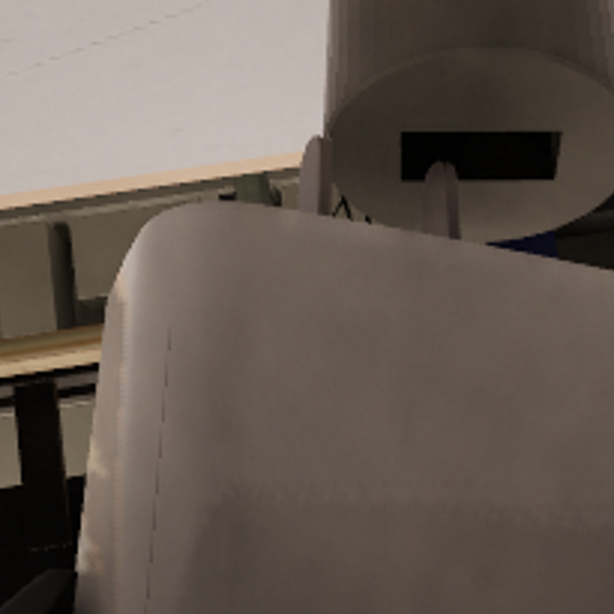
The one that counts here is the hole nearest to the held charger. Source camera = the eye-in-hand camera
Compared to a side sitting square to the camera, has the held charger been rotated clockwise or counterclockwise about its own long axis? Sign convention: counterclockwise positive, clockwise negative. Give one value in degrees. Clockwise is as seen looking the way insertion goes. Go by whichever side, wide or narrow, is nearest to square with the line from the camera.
-22
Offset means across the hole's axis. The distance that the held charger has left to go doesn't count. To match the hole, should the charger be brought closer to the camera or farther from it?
Farther
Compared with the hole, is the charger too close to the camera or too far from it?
Too close
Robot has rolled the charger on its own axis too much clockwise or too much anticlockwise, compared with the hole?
clockwise
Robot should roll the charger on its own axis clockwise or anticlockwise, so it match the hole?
anticlockwise
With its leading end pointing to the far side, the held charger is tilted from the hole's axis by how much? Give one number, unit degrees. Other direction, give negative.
-5
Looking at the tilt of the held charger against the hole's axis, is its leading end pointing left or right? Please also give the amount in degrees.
1° left
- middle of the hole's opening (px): (479,156)
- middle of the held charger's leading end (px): (377,153)
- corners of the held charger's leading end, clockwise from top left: (318,125), (454,154), (432,180), (300,153)
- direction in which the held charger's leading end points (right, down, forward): [0.00, -0.83, 0.56]
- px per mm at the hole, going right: 9.5
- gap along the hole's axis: 4.6 mm
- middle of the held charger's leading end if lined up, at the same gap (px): (481,192)
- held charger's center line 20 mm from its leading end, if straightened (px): (375,329)
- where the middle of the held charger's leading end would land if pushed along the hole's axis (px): (377,117)
